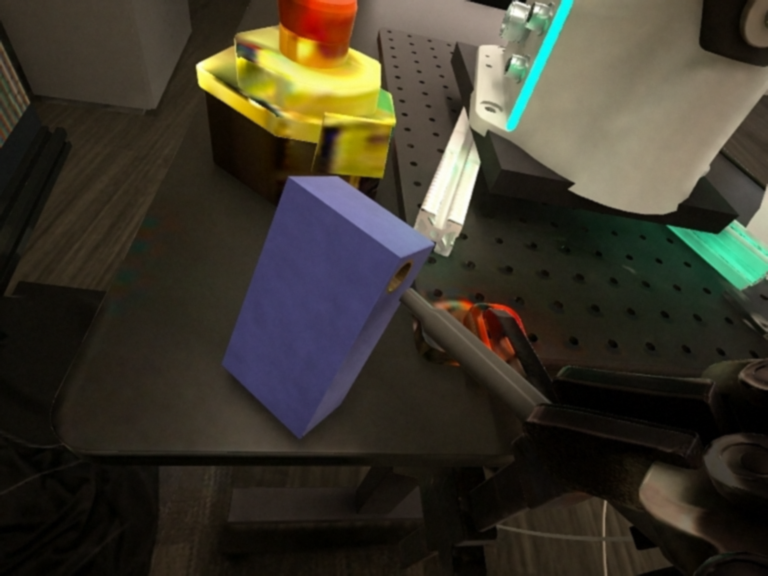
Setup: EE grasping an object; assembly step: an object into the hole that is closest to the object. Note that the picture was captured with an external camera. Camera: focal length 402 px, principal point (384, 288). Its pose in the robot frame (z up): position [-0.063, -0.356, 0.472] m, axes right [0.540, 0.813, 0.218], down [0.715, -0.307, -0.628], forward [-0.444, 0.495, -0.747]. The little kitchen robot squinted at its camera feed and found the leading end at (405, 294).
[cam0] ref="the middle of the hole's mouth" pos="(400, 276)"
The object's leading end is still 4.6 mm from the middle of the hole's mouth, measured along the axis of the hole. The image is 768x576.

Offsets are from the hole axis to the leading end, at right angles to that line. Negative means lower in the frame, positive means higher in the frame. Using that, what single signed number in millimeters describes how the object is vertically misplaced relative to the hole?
-3.7 mm
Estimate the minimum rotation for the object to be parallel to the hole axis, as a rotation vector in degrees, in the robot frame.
[0, 1, 7]
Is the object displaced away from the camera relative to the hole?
Yes
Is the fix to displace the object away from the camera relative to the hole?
No
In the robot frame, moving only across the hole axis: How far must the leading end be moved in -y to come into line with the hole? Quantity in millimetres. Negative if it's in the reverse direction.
-1.2
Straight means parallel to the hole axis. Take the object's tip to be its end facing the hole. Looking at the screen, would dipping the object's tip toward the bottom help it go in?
Yes
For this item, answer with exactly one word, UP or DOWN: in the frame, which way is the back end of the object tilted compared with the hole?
DOWN
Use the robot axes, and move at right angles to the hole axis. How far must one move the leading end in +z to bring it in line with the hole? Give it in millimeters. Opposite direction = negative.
4.2
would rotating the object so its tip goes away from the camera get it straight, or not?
no
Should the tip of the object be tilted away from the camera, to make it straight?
No
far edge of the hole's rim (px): (403, 279)
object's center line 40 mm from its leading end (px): (501, 380)
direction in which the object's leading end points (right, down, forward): [-0.69, -0.63, 0.35]
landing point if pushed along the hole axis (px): (394, 286)
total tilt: 7 degrees
